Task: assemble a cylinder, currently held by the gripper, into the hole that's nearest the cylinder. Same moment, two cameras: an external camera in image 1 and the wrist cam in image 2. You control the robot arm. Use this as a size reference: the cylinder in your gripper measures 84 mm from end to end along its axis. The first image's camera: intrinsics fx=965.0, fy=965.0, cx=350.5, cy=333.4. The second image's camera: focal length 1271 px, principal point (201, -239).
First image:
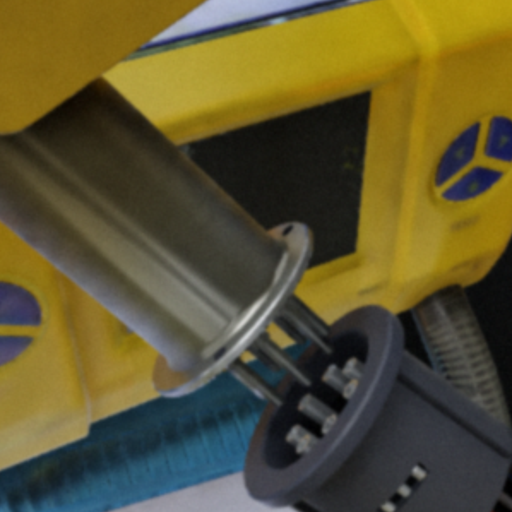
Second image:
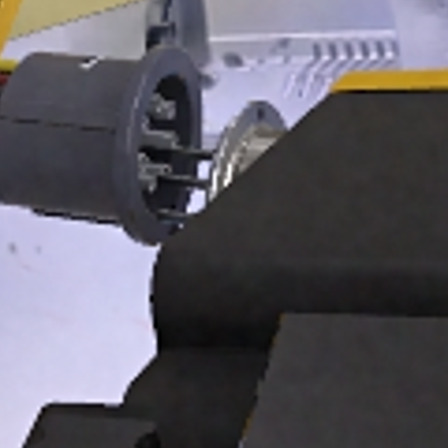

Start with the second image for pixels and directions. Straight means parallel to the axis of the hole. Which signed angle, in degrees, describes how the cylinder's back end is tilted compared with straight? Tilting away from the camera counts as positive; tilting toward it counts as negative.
-7°

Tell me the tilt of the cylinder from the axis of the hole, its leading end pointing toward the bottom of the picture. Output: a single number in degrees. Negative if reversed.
0

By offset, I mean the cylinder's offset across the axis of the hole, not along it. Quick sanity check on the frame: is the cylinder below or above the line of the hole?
Below

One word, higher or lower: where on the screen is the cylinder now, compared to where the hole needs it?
lower
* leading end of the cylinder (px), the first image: (301, 368)
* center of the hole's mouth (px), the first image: (313, 397)
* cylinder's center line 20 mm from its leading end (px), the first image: (192, 273)
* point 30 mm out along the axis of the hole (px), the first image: (119, 264)
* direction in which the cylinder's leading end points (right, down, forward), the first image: [0.67, 0.63, 0.40]
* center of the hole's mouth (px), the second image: (168, 143)
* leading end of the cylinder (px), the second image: (175, 189)
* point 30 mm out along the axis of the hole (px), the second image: (356, 166)
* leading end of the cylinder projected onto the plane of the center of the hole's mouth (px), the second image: (166, 188)
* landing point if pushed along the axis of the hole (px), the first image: (309, 374)

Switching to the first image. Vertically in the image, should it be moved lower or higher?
Lower

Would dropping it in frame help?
Yes
